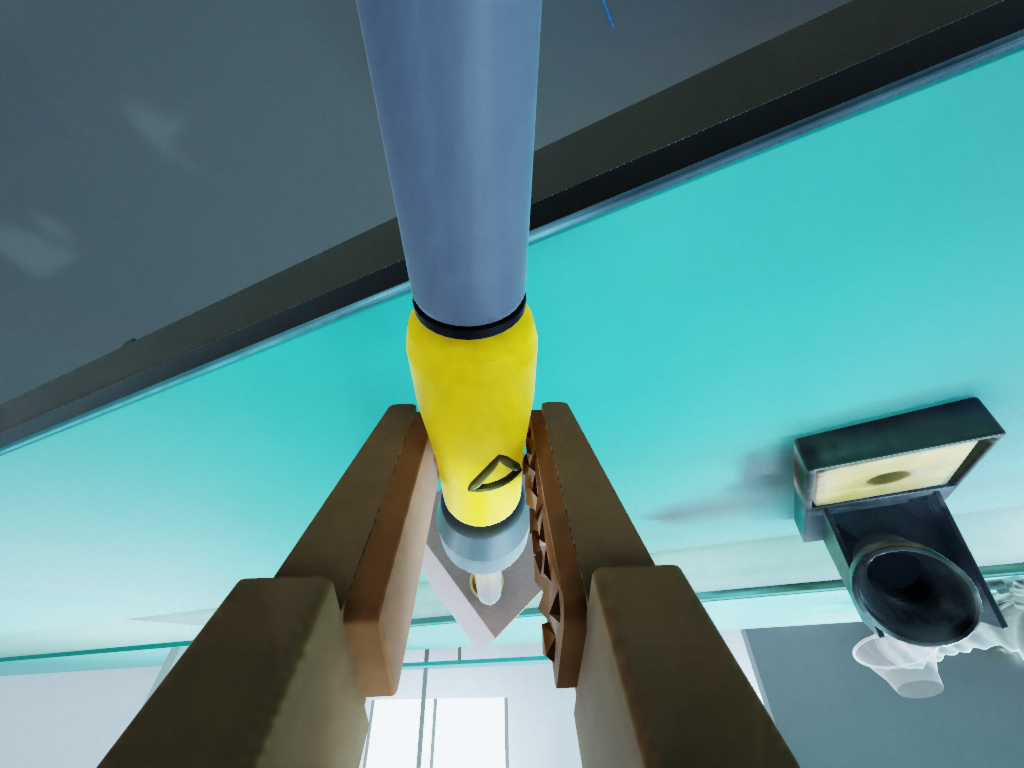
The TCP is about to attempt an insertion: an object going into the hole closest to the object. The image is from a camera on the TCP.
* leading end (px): (490, 603)
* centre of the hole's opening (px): (486, 581)
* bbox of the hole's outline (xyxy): [472, 565, 501, 597]
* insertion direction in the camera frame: [-0.20, 0.58, 0.79]
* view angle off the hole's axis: 13.1°
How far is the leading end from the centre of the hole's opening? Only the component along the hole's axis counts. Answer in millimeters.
Can't tell exactly from nearly end-on: about 0 to 15 mm. A side view would settle it.
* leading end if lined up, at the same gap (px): (487, 580)
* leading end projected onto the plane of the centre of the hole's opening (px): (489, 603)
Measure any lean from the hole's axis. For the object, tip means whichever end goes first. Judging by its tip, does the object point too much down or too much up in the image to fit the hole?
down
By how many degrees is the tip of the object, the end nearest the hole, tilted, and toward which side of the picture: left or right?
10.0° to the right
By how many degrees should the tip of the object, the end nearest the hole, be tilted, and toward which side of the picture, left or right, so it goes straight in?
10.0° to the left
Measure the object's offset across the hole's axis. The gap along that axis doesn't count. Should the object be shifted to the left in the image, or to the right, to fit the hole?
It should be shifted to the left.
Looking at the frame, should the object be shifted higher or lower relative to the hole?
Higher
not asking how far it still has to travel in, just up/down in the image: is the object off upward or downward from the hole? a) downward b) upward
a
